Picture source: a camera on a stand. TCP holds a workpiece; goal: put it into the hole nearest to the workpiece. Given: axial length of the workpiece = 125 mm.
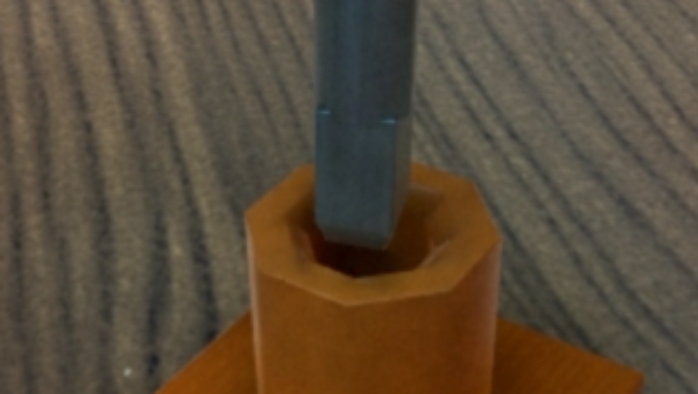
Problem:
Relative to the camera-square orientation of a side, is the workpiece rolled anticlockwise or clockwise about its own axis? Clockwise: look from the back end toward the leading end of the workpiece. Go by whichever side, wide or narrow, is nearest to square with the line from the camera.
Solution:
Clockwise

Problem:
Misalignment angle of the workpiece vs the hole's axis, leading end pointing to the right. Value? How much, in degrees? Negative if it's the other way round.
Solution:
-1

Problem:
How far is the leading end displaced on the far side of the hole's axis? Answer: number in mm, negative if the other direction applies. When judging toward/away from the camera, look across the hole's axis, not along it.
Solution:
-5.6

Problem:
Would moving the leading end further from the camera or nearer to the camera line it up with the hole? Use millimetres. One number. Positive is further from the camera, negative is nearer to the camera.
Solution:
5.6
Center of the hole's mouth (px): [371, 223]
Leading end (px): [362, 230]
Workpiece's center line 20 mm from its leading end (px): [365, 56]
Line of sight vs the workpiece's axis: 54 deg
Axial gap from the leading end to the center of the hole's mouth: 3.2 mm
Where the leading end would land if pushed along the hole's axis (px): [362, 255]
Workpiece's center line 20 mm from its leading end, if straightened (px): [361, 56]
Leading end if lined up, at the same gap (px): [371, 199]
